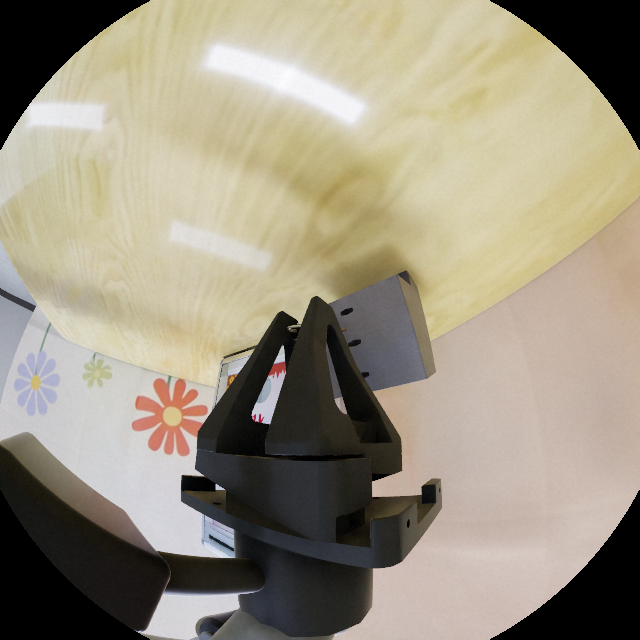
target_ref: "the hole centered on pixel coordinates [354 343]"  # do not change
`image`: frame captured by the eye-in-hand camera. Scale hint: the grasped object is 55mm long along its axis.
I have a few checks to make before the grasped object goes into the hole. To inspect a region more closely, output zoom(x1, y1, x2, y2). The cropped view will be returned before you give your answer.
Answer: zoom(310, 270, 410, 370)
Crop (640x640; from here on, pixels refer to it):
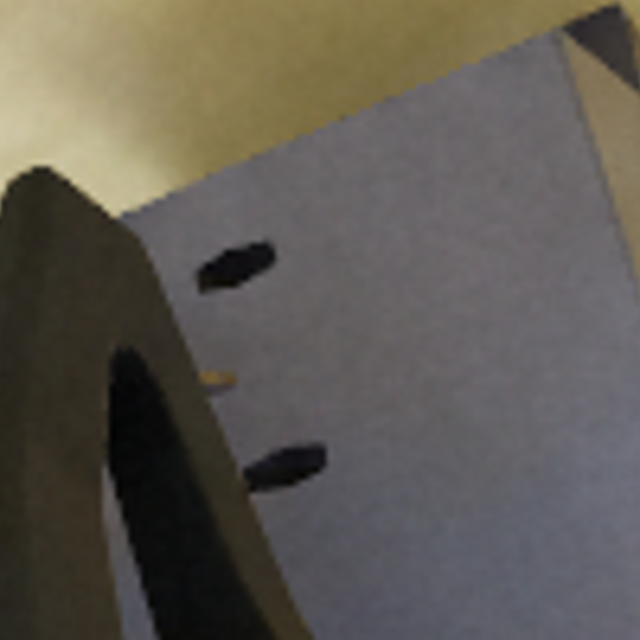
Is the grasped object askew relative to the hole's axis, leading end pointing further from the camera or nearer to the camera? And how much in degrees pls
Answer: Can't tell exactly from this view: probably between 12° nearer and 26° further. A closer look or another angle would help.
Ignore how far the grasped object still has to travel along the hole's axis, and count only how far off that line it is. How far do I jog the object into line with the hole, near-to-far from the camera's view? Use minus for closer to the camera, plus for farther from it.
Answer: -3.0 mm
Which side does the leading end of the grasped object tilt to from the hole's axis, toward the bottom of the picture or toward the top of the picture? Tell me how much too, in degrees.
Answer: Can't tell exactly from this view: somewhere between 12° up and 23° down. A closer look or another angle would help.
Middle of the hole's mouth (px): (285, 467)
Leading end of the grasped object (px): (229, 384)
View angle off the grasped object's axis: 29°
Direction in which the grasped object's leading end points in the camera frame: [0.57, 0.03, 0.82]
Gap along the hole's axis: 7.6 mm
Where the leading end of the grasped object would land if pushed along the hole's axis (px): (264, 387)
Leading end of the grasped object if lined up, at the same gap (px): (250, 467)
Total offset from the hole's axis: 8.8 mm
